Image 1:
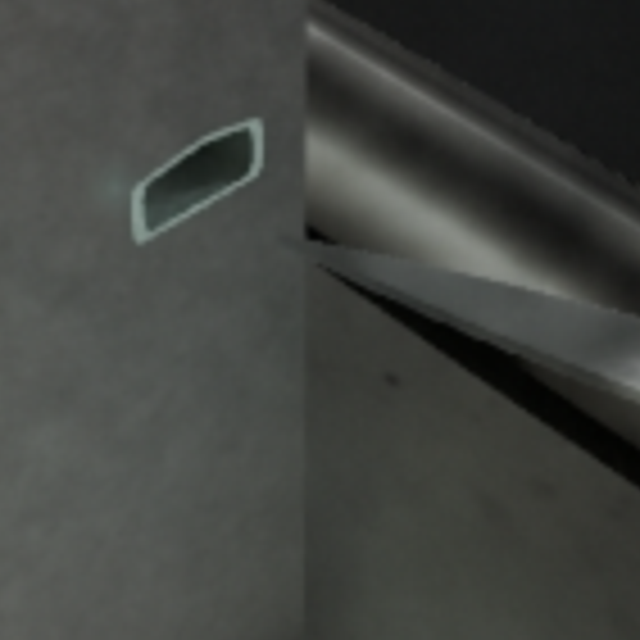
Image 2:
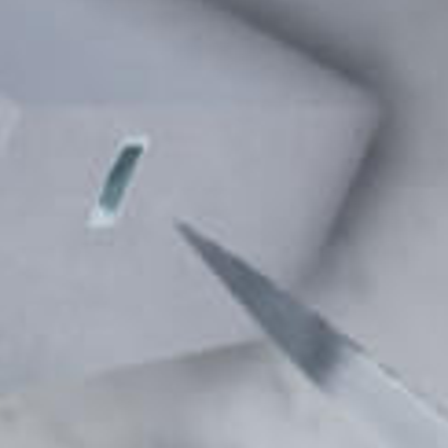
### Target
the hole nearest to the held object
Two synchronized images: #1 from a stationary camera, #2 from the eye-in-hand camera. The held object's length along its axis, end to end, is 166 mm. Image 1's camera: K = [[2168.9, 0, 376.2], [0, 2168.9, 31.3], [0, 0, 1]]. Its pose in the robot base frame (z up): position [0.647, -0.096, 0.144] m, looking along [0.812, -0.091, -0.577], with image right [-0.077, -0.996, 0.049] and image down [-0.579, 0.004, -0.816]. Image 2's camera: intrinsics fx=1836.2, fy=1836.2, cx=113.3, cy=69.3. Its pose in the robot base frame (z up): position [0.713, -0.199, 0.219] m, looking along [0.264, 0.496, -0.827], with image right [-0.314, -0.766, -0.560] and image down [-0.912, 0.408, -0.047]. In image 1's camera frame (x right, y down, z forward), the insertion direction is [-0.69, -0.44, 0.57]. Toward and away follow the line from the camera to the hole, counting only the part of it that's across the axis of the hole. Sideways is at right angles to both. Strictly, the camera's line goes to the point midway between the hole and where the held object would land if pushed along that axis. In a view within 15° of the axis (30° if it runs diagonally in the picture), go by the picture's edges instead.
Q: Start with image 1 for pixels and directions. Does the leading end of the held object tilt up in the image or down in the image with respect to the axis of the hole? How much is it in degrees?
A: down, 13 degrees

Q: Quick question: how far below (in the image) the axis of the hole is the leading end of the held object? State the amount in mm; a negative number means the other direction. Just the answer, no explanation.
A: 0.3

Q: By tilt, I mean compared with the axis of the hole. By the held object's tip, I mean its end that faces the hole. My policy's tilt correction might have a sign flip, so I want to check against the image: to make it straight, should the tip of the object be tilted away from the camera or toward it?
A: The tip should be tilted toward the camera.

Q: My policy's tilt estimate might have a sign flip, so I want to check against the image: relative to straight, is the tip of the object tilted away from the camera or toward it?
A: The tip is tilted away from the camera.
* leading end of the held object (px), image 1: (277, 240)
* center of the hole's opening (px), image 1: (198, 175)
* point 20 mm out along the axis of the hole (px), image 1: (423, 341)
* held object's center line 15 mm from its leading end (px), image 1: (449, 292)
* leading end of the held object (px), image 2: (171, 218)
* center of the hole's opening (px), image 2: (116, 182)
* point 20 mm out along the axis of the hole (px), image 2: (262, 276)
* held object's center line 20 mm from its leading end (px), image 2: (278, 312)
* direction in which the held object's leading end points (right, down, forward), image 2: [-0.49, -0.39, 0.78]
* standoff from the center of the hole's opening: 7.6 mm
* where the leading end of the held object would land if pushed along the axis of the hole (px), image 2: (117, 183)
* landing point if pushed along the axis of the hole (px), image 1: (197, 179)
